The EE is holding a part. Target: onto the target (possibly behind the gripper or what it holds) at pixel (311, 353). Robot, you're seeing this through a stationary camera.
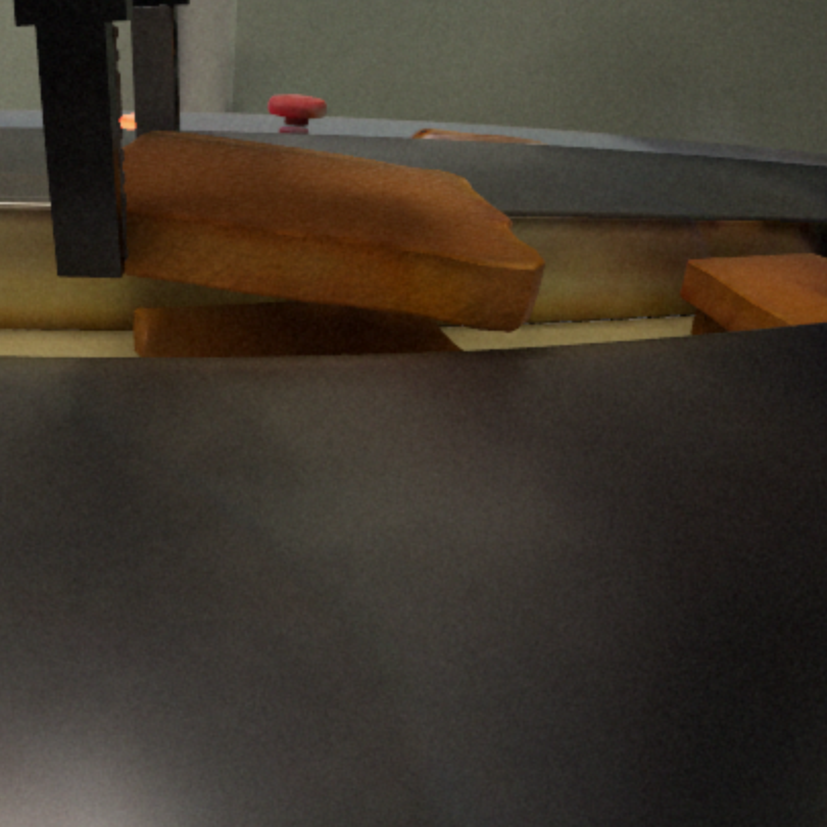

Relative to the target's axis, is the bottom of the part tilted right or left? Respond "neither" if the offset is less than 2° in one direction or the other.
left
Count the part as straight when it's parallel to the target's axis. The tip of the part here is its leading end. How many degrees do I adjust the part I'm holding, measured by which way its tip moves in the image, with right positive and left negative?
4°
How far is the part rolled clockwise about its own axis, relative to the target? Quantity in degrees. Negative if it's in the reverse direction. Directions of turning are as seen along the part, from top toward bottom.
18
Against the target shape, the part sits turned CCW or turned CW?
CW
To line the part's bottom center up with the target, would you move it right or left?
right
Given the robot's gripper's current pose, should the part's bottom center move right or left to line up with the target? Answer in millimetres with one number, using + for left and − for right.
-4.8
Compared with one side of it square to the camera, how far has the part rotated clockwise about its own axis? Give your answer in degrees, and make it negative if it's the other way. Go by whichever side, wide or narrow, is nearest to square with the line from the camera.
-1
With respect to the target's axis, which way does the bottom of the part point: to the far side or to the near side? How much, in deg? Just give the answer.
0°
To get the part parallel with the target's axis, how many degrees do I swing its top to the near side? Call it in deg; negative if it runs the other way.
0
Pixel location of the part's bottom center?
(303, 240)
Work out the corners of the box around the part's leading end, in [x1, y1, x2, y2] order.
[63, 179, 520, 333]
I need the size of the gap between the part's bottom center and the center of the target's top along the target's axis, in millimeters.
28.3 mm
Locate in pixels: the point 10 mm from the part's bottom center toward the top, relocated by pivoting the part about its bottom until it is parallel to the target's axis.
(307, 197)
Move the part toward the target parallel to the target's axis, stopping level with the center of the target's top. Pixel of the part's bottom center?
(292, 353)
